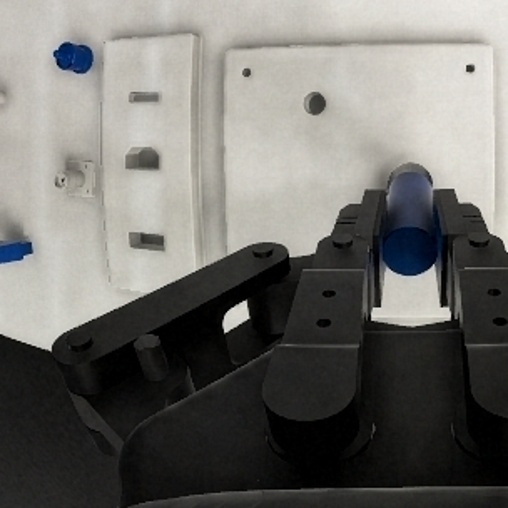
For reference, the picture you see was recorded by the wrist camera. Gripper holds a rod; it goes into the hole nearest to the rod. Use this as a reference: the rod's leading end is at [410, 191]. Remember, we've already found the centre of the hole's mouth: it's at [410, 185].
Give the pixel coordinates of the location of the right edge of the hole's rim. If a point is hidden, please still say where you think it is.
[432, 185]
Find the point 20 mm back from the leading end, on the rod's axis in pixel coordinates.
[410, 212]
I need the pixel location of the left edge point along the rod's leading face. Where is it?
[389, 191]
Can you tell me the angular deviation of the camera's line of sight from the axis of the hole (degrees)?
6
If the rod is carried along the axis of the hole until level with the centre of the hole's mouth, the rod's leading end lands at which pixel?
[410, 189]
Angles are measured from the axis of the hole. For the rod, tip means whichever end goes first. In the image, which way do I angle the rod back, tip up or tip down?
Tip down
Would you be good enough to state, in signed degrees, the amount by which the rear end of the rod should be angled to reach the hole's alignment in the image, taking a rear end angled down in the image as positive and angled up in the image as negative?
-14°
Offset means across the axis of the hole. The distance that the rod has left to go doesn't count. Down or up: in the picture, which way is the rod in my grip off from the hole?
down
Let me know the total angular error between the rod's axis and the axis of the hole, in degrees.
14
